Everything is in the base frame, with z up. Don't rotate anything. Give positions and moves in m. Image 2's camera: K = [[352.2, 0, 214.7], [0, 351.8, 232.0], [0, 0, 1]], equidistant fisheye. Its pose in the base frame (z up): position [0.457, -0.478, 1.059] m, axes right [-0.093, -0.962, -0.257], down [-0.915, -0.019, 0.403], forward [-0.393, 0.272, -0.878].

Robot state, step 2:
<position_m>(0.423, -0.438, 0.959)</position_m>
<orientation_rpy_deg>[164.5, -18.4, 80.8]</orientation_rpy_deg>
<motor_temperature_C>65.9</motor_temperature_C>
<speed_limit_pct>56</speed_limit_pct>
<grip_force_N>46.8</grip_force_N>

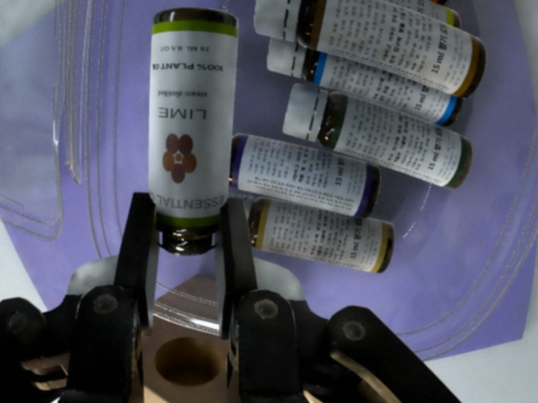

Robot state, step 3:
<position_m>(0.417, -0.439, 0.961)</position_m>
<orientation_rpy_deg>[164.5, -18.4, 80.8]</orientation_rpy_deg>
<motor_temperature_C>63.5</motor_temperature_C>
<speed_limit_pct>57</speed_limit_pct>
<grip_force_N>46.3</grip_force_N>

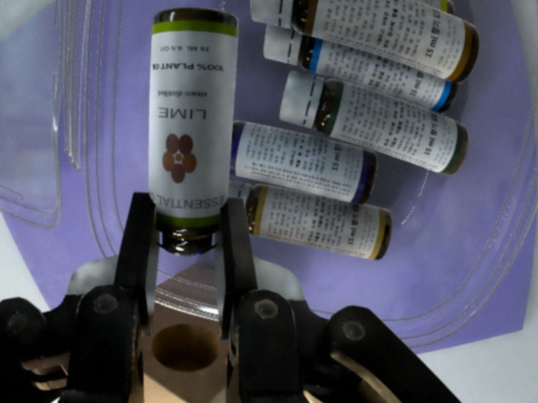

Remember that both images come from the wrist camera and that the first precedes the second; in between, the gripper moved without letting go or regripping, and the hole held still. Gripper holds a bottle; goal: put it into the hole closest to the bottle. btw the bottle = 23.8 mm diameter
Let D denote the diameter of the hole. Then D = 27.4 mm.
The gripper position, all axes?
(0.417, -0.439, 0.961)
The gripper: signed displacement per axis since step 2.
(-0.006, -0.001, 0.002)
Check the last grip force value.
46.3 N
